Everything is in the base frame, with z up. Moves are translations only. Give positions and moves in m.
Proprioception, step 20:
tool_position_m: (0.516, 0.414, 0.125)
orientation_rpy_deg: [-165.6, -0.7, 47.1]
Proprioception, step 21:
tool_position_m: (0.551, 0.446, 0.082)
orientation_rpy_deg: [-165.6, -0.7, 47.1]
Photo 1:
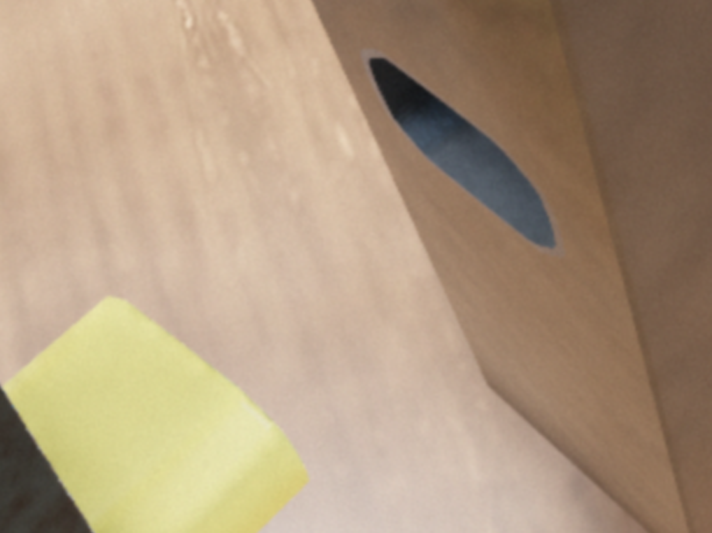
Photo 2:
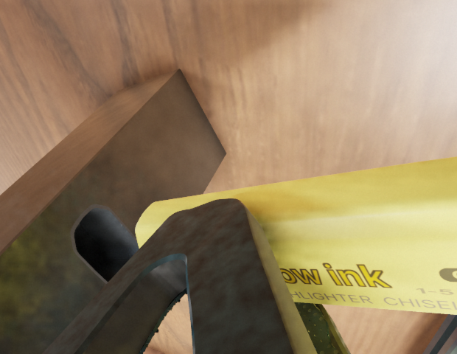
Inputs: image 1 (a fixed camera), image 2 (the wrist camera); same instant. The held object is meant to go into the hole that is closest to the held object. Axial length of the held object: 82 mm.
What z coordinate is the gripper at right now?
0.082 m
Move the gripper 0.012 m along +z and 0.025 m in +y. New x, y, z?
(0.551, 0.471, 0.094)
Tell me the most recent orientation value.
[-165.6, -0.7, 47.1]
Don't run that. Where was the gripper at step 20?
(0.516, 0.414, 0.125)
